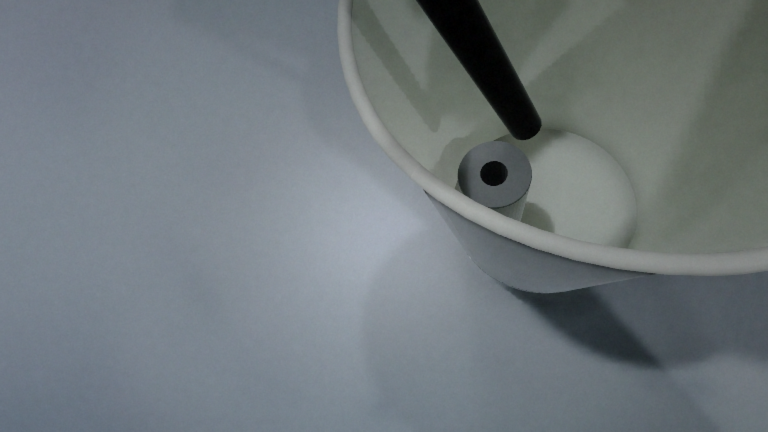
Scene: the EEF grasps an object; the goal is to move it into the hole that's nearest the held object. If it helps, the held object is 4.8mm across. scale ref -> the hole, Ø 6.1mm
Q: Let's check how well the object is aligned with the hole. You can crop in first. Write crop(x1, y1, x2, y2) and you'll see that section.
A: crop(350, 0, 680, 330)
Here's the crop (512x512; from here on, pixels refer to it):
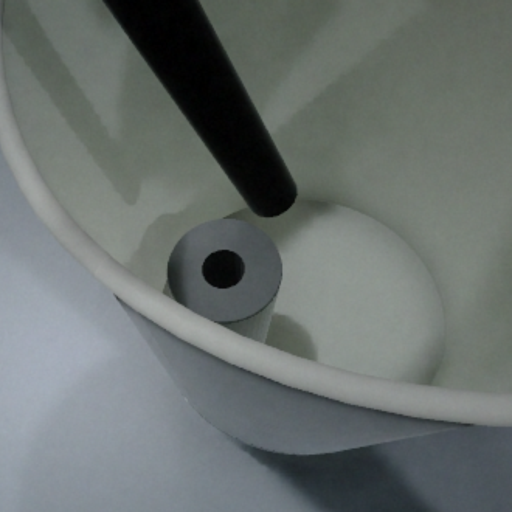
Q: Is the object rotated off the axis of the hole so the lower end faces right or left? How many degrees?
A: Right, 19°
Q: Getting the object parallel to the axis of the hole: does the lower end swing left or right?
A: Left
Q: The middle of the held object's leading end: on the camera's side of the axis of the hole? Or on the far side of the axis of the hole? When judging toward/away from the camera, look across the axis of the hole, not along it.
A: Camera's side
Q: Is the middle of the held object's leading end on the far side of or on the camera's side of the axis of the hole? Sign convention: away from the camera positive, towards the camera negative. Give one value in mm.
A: -3.3
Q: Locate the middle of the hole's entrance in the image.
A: [223, 269]
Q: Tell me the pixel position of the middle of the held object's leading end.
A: [272, 195]
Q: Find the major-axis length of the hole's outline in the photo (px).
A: 44 px
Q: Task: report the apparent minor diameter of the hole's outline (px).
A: 39 px
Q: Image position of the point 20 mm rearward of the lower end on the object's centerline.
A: [199, 77]
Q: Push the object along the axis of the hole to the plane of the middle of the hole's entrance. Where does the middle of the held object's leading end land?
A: [255, 292]
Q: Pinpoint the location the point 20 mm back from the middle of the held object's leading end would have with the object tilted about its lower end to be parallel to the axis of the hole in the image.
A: [295, 56]
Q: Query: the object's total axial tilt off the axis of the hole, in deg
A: 19°
